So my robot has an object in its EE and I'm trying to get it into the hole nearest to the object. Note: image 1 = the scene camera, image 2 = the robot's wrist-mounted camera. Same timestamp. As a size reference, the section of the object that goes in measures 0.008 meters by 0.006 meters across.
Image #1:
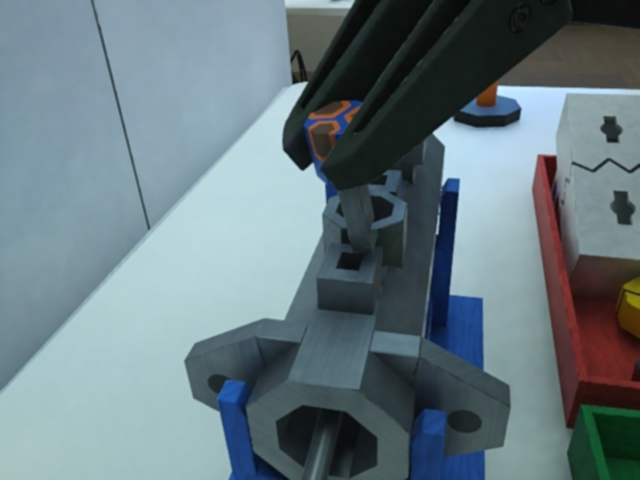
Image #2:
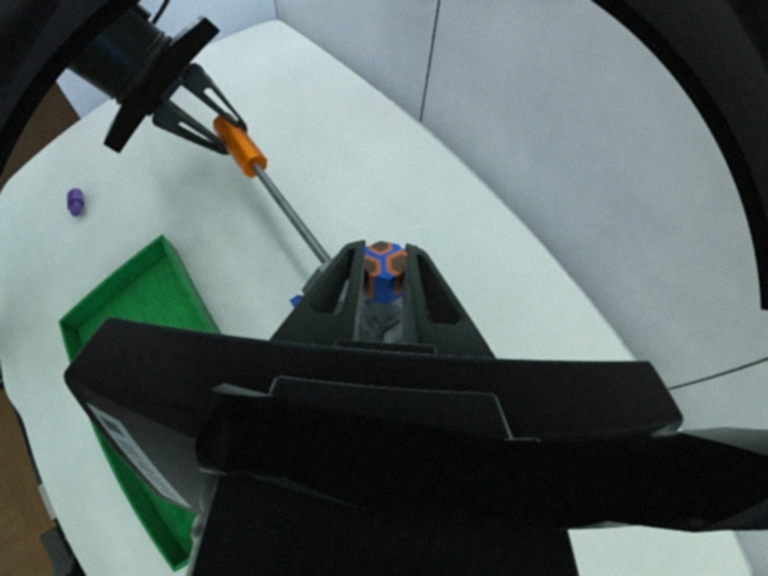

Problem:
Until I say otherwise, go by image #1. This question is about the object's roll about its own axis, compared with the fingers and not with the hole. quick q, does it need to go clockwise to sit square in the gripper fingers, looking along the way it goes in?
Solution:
yes
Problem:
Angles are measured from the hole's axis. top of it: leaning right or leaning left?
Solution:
left
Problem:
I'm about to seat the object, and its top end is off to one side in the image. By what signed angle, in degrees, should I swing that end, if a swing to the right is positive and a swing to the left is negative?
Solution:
9°
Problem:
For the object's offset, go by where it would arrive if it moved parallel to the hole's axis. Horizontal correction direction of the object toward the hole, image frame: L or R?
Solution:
L
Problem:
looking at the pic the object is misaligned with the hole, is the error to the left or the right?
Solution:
to the right
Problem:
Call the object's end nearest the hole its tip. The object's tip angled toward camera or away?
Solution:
away
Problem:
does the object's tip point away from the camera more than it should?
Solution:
yes
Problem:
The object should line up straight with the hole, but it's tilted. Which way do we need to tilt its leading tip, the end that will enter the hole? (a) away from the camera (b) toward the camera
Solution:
b
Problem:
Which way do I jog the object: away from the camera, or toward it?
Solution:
toward
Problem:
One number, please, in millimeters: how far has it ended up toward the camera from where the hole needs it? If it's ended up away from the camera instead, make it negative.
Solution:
-6 mm
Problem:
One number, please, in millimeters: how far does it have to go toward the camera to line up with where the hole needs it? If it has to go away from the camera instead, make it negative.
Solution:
+6 mm
